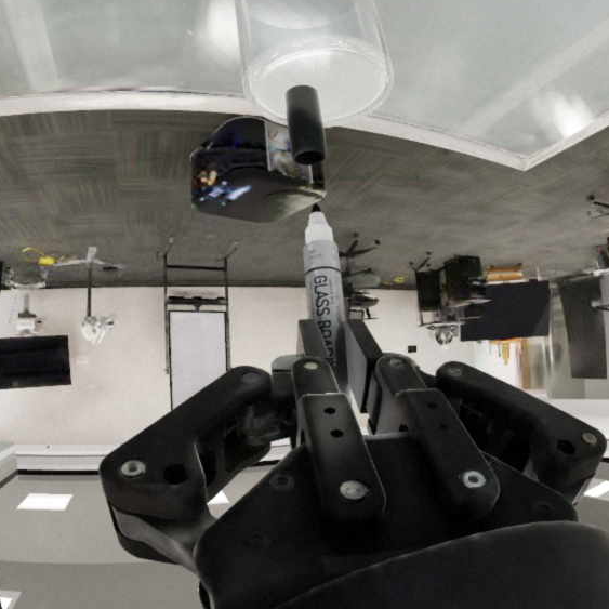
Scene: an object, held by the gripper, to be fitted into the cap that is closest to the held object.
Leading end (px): [315, 204]
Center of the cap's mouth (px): [309, 157]
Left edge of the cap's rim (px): [295, 159]
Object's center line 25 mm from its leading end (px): [320, 250]
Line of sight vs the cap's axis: 61.7°
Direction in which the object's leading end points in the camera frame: [-0.01, -0.95, 0.31]
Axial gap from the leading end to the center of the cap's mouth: 0.0201 m
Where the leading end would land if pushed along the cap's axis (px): [311, 167]
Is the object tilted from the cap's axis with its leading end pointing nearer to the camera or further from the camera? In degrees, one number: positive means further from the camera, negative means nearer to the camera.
+12.5
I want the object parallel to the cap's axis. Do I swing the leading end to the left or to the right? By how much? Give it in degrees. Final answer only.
0.8° right
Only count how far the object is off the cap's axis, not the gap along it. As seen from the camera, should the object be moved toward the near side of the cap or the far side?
near
